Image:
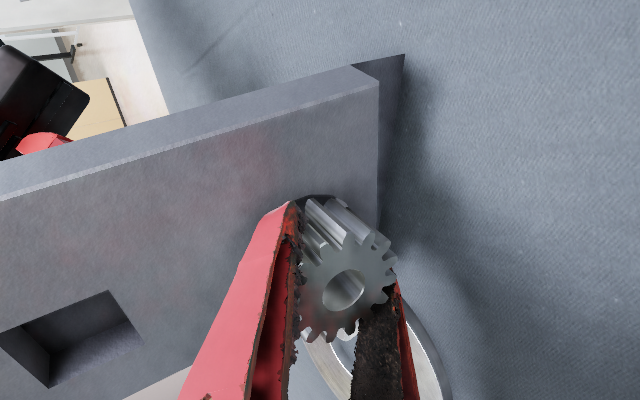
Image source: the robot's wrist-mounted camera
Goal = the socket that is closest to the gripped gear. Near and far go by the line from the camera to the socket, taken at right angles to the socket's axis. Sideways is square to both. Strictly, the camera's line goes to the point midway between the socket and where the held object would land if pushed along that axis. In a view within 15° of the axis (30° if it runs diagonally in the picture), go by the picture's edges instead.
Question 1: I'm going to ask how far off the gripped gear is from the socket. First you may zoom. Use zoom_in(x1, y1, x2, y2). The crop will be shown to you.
zoom_in(210, 120, 410, 320)
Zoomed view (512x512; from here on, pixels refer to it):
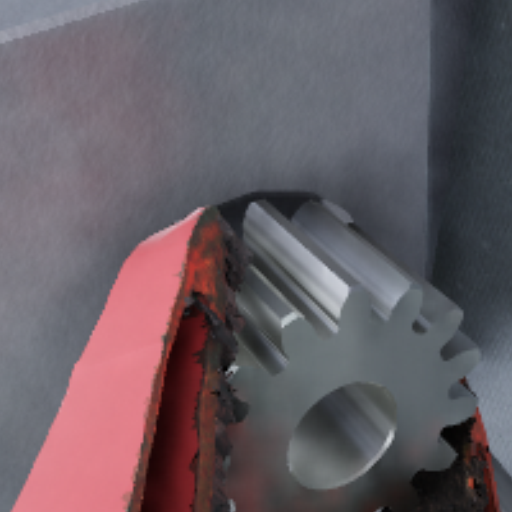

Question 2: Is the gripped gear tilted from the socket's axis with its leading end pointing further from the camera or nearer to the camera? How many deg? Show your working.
Leading end at (253, 332)
20 mm back along its center line: (322, 412)
If it were straight, that would be at (322, 429)
The difference has a component of 12.5 px nearer to the camera
At about 4.41 px/mm, that's 12.5 / 4.41 = 2.8 mm
Its rear end leans asin(2.8 / 20) = 8° that way, so its leading end points further from the camera
Answer: 8° further
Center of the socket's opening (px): (240, 315)
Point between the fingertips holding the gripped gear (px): (301, 332)
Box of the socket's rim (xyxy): [99, 190, 366, 426]
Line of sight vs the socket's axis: 49°
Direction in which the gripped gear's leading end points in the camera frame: [-0.46, -0.40, 0.79]
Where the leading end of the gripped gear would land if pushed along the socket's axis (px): (241, 315)
